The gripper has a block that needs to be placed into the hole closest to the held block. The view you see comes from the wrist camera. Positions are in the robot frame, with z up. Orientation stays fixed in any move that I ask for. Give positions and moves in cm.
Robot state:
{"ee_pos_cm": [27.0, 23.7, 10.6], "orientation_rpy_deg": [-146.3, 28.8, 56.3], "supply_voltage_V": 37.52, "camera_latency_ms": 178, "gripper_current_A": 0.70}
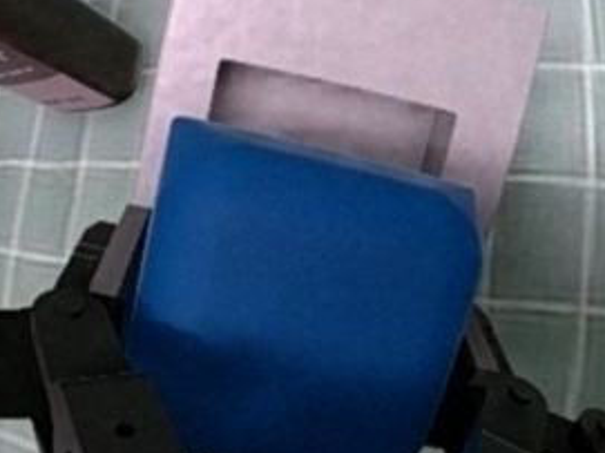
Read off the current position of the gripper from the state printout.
[27.0, 23.7, 10.6]
